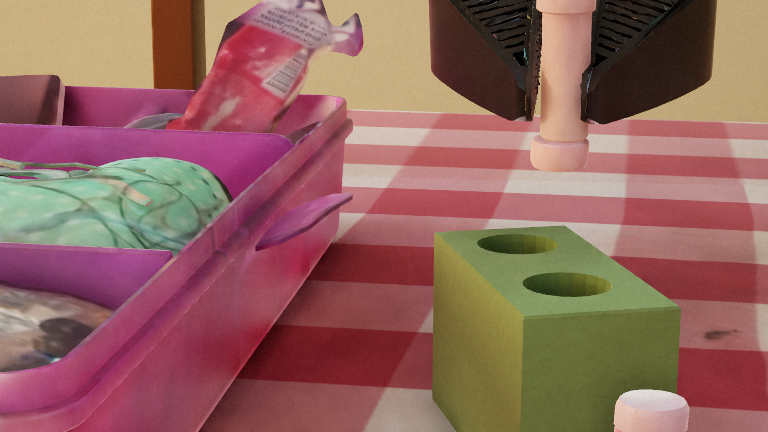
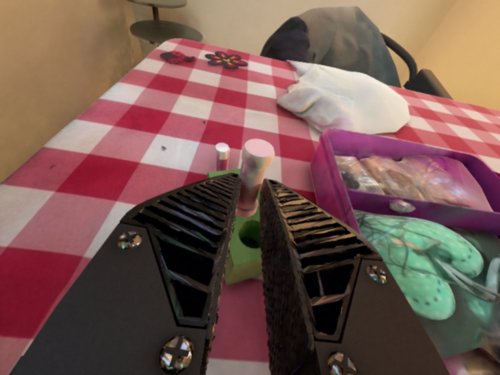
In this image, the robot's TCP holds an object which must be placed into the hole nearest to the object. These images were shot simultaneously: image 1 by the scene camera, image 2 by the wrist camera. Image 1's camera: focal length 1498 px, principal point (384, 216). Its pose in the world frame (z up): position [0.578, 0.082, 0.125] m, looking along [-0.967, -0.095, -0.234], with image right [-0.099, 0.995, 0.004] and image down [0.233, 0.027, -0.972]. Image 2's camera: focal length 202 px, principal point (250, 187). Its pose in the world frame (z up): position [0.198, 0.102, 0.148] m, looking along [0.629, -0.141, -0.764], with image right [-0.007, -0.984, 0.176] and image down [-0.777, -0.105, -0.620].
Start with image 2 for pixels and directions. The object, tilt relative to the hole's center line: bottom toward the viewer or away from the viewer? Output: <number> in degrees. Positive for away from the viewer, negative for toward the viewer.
-3.2
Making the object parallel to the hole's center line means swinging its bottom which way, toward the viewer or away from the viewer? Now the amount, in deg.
3.2° away
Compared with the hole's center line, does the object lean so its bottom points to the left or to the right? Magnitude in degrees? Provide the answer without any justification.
1.1° right
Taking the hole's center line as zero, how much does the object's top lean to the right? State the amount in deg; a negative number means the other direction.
-1.1
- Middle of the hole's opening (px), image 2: (253, 233)
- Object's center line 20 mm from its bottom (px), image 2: (251, 182)
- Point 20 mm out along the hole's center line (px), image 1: (519, 156)
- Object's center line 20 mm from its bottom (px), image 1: (562, 75)
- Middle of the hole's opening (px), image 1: (517, 244)
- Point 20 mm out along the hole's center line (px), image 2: (261, 216)
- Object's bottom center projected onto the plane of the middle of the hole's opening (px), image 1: (556, 250)
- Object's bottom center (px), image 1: (558, 165)
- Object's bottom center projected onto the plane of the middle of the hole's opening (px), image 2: (239, 225)
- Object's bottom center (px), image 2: (244, 208)
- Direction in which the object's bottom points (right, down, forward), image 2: [-0.17, 0.67, 0.73]
